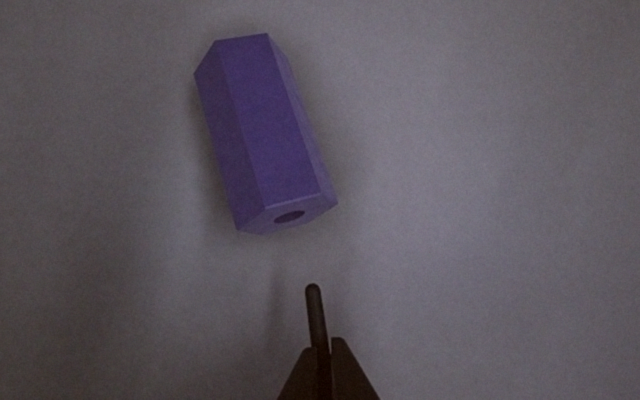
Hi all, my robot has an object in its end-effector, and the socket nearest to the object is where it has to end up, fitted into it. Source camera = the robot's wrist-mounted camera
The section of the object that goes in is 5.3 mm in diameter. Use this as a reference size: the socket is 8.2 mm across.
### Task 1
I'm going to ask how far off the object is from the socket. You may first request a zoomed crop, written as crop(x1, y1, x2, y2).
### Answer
crop(200, 140, 460, 400)
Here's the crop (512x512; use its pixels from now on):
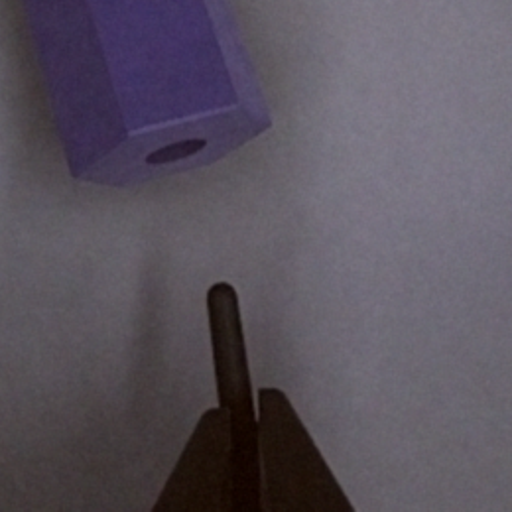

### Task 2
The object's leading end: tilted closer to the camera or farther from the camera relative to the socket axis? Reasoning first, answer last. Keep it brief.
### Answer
If it were straight, the object would be seen about 85° from end-on
It's seen about 106° from end-on
Its rear end leans 106 - 85 = 21° farther from the camera, so its leading end points closer to the camera
Answer: closer

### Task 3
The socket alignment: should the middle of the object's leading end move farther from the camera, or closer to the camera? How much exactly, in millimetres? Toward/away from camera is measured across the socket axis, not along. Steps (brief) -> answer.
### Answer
Leading end at (219, 283), socket at (176, 151)
Gap along the axis ≈ 16.7 mm
Pushed straight in, it lands at (182, 164)
Its miss has a component of 14.2 px farther from the camera
Scale that way ≈ 1.88 px/mm
Offset = 14.2 / 1.88 = 7.6 mm
Answer: closer, 7.6 mm

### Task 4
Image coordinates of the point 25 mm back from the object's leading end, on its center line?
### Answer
(244, 464)

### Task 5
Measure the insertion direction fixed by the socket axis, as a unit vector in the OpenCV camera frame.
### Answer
[-0.31, -0.91, 0.27]

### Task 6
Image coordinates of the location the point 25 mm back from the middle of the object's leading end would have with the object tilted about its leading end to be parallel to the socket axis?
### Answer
(281, 480)
